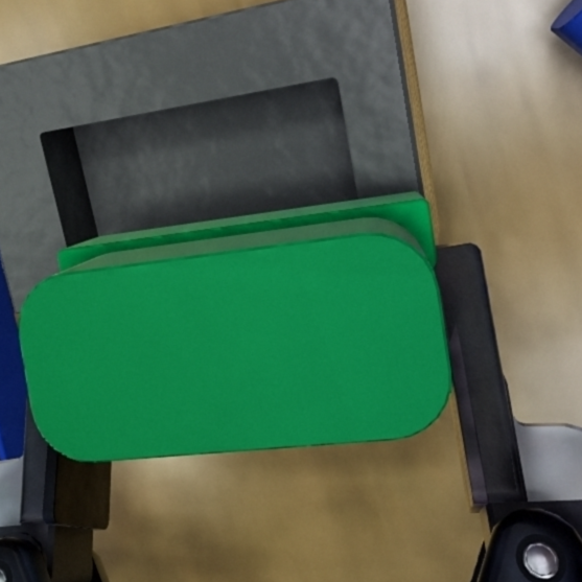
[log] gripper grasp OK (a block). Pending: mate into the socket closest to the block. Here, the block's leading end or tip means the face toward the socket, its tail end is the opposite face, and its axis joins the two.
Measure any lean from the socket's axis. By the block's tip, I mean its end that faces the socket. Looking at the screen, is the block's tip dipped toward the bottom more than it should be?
Yes
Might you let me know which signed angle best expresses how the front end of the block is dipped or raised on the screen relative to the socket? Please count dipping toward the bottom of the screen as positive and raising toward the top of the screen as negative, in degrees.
+9°
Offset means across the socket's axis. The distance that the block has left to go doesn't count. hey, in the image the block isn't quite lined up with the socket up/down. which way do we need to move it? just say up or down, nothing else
up
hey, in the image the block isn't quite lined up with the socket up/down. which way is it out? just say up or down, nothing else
down
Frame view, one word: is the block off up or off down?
down
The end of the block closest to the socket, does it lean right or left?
It leans left.
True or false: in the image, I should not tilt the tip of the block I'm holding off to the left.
True
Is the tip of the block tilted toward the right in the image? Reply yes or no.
no
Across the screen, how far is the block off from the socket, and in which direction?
16.8 mm to the right
